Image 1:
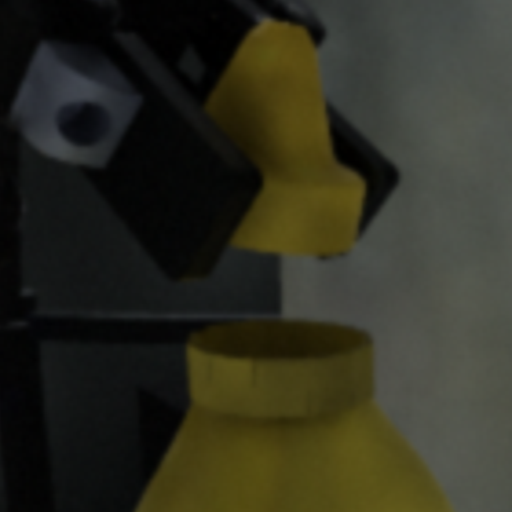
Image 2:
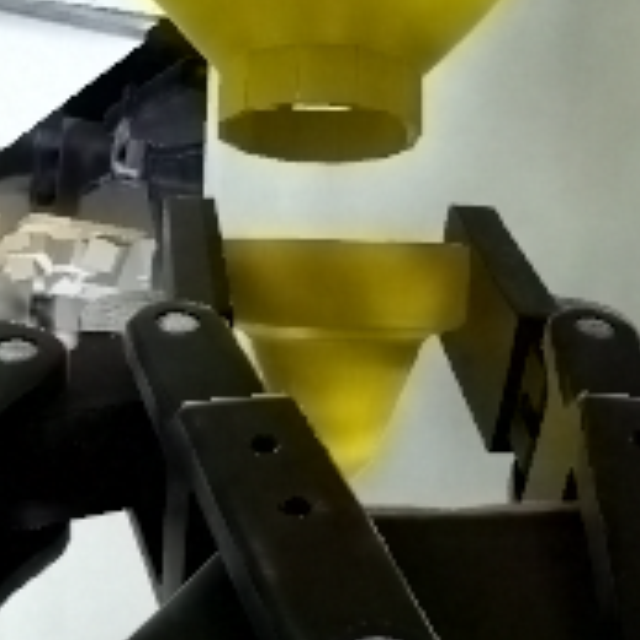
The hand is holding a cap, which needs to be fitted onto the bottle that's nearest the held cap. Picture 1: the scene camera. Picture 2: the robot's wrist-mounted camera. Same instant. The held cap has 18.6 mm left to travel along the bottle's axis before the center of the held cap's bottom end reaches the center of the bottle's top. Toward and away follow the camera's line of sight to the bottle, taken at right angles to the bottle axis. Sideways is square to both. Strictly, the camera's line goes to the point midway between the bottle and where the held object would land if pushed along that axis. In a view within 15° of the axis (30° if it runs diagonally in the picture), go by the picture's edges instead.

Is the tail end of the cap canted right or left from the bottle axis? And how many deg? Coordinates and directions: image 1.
10° right
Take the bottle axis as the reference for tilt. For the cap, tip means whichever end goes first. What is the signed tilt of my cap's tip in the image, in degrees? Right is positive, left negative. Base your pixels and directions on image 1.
-10°
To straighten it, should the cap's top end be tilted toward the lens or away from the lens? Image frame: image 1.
Away from the lens, 5 degrees.
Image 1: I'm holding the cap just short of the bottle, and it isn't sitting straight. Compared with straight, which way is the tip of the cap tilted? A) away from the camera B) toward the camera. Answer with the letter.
A
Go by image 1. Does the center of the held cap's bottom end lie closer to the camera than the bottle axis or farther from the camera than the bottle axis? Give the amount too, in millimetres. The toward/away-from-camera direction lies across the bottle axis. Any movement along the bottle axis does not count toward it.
6.2 mm farther
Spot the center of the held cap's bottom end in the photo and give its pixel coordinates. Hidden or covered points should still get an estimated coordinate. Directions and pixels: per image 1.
[248, 224]
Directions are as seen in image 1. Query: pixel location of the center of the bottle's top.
[280, 338]
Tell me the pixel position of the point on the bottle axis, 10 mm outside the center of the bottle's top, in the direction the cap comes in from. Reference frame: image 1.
[278, 280]
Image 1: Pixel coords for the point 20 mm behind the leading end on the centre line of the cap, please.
[268, 111]
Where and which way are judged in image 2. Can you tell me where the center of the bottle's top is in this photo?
[318, 136]
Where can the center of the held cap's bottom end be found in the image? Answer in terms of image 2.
[338, 242]
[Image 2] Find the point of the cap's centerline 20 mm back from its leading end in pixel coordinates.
[334, 378]
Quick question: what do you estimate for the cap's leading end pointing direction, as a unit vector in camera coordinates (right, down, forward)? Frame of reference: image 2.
[0.03, -1.00, -0.01]
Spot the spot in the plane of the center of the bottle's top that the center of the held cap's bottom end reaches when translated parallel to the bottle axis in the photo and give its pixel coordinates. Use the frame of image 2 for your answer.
[340, 121]
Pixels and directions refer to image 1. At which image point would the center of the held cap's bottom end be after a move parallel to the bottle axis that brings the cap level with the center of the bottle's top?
[250, 330]
